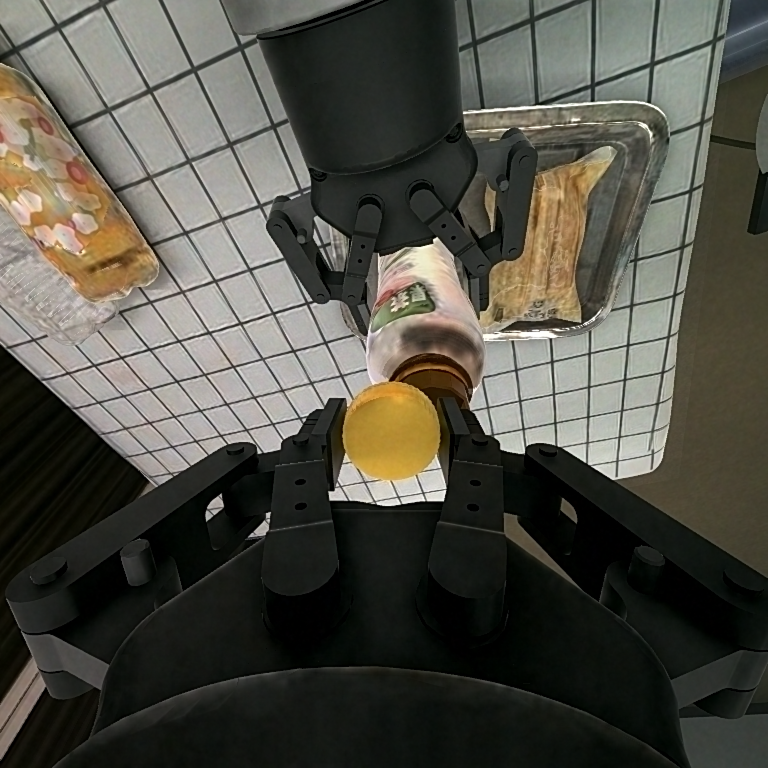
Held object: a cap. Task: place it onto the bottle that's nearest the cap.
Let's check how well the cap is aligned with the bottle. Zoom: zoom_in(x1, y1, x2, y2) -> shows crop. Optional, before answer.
zoom_in(260, 300, 500, 540)
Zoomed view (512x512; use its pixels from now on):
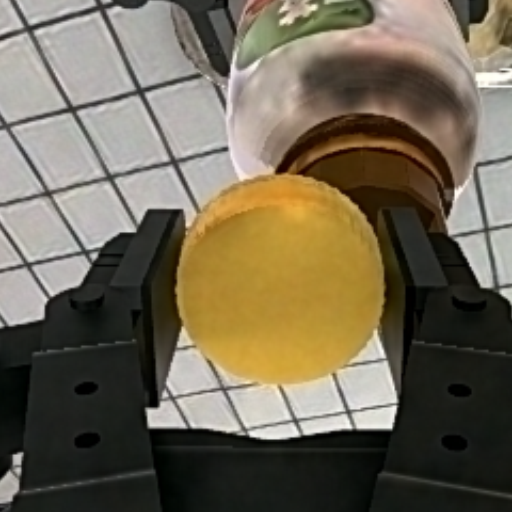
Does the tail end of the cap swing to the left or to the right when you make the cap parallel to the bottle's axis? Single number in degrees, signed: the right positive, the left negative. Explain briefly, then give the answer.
Leading end at [280, 266]
10 mm back along its center line: [280, 290]
If it were straight, that would be at [279, 303]
The difference has a component of 1.4 px to the right
At about 5.32 px/mm, that's 1.4 / 5.32 = 0.3 mm
Its tail end leans asin(0.3 / 10) = 2° that way, so its leading end points to the left
Final answer: -2
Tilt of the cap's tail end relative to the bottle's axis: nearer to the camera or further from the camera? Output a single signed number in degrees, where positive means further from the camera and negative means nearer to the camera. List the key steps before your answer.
Leading end at [280, 266]
10 mm back along its center line: [280, 290]
If it were straight, that would be at [279, 303]
The difference has a component of 11.3 px nearer to the camera
At about 3.77 px/mm, that's 11.3 / 3.77 = 3.0 mm
Its tail end leans asin(3.0 / 10) = 17° that way, so its leading end points further from the camera
Final answer: -17
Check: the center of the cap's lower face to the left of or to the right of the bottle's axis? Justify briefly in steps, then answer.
Leading end at [280, 266], bottle at [365, 245]
Gap along the axis ≈ 6.7 mm
Pushed straight on, it lands at [280, 244]
Its miss has a component of 84.6 px to the left
Scale that way ≈ 4.89 px/mm
Offset = 84.6 / 4.89 = 17.3 mm
Final answer: left
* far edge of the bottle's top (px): [365, 303]
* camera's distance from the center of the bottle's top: 16.3 cm
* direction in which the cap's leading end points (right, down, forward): [0.03, -0.34, 0.94]
